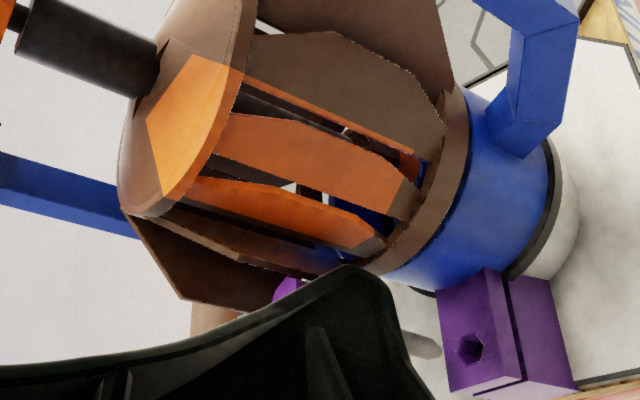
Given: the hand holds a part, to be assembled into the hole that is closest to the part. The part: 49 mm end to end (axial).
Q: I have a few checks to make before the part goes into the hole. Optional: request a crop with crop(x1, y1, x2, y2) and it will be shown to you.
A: crop(390, 300, 490, 400)
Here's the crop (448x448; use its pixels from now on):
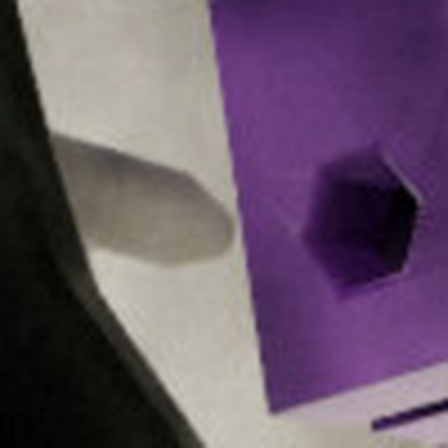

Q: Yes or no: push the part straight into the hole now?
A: No. Swing the part's back end 4° toward the bottom of the picture and 8° toward the viewer, pivoting on its leading end. Shift the part 2.7 mm toward the top of the picture and 0.6 mm toward the viewer. Then slide it straight in.
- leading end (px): (222, 234)
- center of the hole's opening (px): (358, 220)
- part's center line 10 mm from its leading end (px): (91, 195)
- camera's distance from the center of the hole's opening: 18.7 cm
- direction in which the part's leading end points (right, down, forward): [0.85, 0.33, 0.40]
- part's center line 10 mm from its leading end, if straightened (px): (104, 209)
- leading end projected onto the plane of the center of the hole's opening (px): (344, 261)
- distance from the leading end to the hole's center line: 2.7 mm
